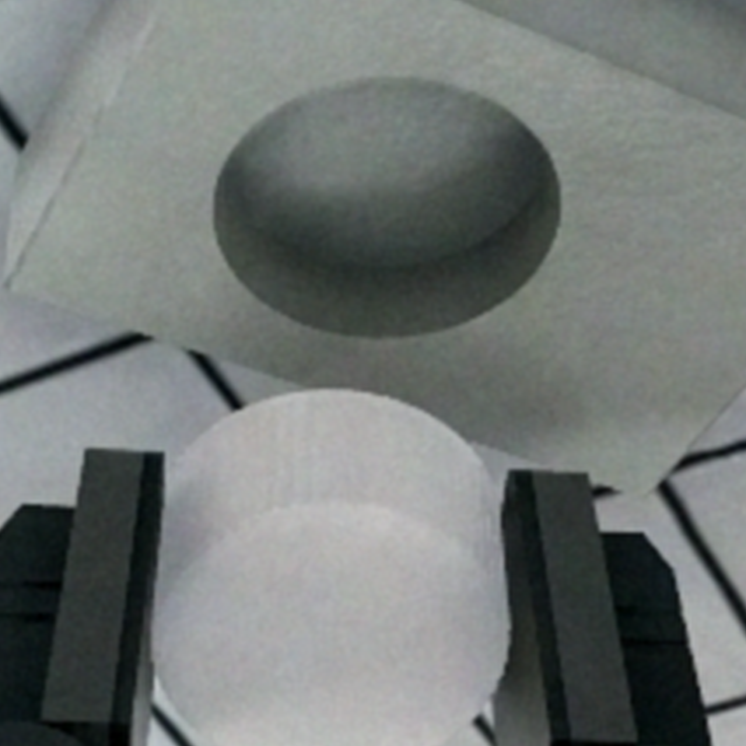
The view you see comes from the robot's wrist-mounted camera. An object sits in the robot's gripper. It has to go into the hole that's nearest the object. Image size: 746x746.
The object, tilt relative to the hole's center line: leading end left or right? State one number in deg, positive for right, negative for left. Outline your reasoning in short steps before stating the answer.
Leading end at x=329, y=531
10 mm back along its center line: x=330, y=601
If it were straight, that would be at x=332, y=618
The difference has a component of 1.2 px left
At about 11.43 px/mm, that's 1.2 / 11.43 = 0.1 mm
Its rear end leans asin(0.1 / 10) = 1° that way, so its leading end points right
Final answer: +1

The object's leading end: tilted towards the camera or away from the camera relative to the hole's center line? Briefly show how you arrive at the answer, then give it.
If it were straight, the object would be seen about 50° from end-on
It's seen about 37° from end-on
Its rear end leans 50 - 37 = 13° towards the camera, so its leading end points away from the camera
Final answer: Away

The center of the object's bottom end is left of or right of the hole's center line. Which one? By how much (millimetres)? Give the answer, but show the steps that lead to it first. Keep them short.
Leading end at x=329, y=531, hole at x=387, y=214
Gap along the axis ≈ 23.6 mm
Pushed straight in, it lands at x=324, y=347
Its miss has a component of 68.6 px left
Scale that way ≈ 10.51 px/mm
Offset = 68.6 / 10.51 = 6.5 mm
Final answer: 6.5 mm left

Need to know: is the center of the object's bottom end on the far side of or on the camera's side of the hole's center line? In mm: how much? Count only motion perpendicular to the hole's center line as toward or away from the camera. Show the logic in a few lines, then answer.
Leading end at x=329, y=531, hole at x=387, y=214
Gap along the axis ≈ 23.6 mm
Pushed straight in, it lands at x=324, y=347
Its miss has a component of 129.9 px away from the camera
Scale that way ≈ 7.63 px/mm
Offset = 129.9 / 7.63 = 17.0 mm
Final answer: 17.0 mm to the far side

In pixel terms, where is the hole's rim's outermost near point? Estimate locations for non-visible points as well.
x=383, y=76

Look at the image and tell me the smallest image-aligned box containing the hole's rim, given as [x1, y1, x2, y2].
[212, 76, 561, 338]

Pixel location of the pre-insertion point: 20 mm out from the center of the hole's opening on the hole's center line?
x=396, y=369

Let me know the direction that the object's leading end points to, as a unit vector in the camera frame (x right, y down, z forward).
[-0.05, -0.58, 0.81]
